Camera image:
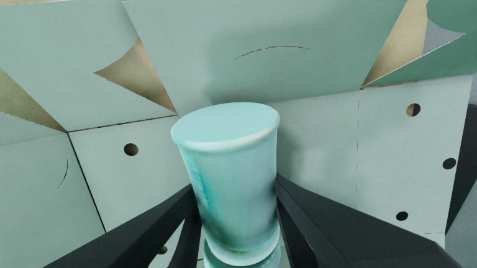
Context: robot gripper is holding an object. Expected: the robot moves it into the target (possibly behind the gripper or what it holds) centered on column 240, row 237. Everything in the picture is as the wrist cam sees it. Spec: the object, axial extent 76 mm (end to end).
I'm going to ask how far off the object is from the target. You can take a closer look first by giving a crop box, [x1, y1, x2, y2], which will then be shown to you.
[60, 8, 320, 268]
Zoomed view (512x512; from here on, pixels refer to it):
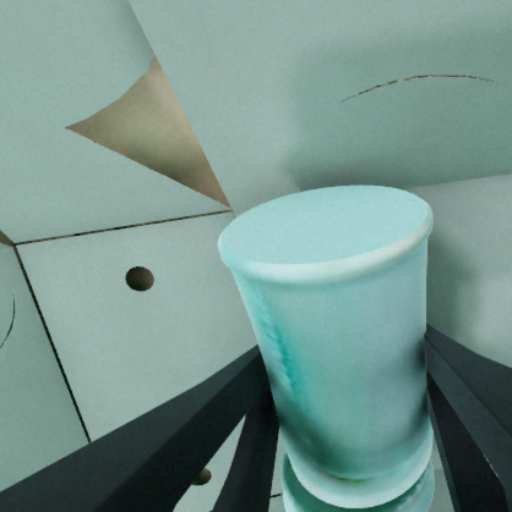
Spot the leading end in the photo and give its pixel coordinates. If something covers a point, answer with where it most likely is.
(359, 432)
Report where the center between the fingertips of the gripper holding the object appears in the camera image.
(347, 347)
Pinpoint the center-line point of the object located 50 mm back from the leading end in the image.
(339, 306)
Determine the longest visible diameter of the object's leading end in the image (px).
146 px
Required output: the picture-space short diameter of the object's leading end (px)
128 px
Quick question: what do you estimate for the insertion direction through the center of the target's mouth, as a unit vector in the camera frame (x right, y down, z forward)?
[0.13, 0.96, 0.26]
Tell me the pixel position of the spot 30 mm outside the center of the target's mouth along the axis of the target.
(342, 375)
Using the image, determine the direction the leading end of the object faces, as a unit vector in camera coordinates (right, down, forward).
[0.12, 0.89, 0.43]
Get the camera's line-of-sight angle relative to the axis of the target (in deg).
46 deg
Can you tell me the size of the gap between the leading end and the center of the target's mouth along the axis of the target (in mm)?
10.3 mm
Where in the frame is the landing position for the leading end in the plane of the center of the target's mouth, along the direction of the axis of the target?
(363, 457)
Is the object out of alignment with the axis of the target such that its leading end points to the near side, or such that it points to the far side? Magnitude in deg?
Far side, 11 deg
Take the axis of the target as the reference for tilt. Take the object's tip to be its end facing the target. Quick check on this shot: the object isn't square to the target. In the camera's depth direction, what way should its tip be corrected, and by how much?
Toward the camera, 11°
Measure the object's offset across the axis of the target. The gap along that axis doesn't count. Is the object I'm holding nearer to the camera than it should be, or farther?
It's nearer than it should be.
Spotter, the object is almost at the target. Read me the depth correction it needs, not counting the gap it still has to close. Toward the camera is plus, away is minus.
-3.1 mm
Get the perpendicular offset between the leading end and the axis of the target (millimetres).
4.2 mm
